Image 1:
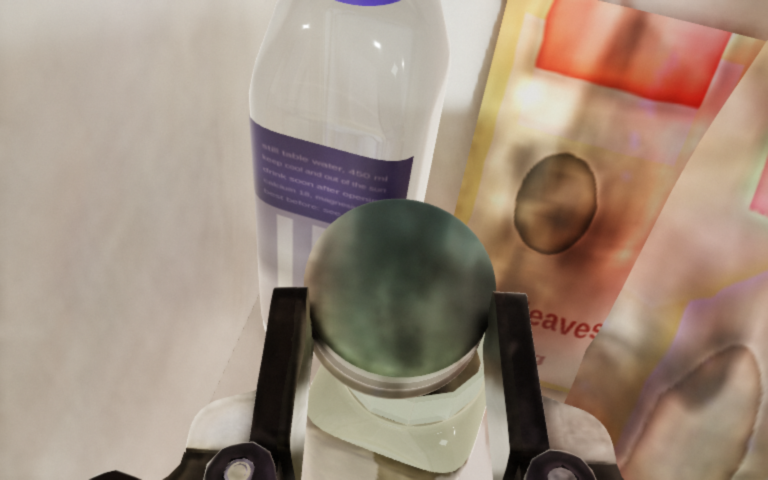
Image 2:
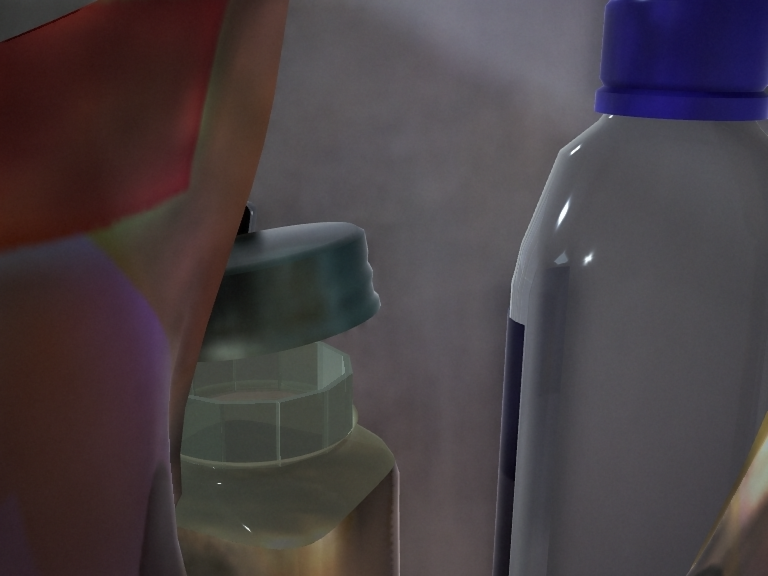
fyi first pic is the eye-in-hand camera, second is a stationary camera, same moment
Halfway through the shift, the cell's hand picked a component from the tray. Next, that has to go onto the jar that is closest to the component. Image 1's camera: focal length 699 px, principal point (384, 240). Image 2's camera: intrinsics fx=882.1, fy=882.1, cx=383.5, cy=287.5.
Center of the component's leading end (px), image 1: (394, 308)
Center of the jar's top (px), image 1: (417, 330)
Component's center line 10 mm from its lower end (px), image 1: (397, 291)
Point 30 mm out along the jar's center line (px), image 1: (434, 257)
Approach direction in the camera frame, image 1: [-0.08, 0.63, 0.77]
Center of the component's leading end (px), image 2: (270, 324)
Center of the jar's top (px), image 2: (253, 365)
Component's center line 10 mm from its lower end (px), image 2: (259, 276)
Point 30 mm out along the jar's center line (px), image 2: (250, 213)
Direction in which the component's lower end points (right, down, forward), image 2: [0.17, 0.96, 0.22]
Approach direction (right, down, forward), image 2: [-0.02, 0.97, 0.26]
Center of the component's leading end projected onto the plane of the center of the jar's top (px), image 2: (270, 355)
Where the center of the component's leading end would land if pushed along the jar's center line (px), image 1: (391, 322)
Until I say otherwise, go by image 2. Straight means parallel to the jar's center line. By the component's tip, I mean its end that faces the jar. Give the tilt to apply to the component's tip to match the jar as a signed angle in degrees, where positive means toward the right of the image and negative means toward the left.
-11°
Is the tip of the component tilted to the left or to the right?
The tip is tilted to the right.
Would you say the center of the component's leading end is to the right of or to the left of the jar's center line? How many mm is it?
3.4 mm right
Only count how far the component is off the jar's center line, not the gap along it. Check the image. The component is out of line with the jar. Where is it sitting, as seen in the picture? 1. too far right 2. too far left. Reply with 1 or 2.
1
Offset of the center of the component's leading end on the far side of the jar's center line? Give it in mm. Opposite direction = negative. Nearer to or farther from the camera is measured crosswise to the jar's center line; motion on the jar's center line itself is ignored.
+5.8
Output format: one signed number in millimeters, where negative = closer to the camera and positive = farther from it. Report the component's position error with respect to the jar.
5.8
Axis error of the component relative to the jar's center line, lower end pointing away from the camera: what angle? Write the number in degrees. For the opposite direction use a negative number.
-4
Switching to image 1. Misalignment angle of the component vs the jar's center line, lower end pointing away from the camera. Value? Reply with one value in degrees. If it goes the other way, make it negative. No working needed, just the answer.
+11
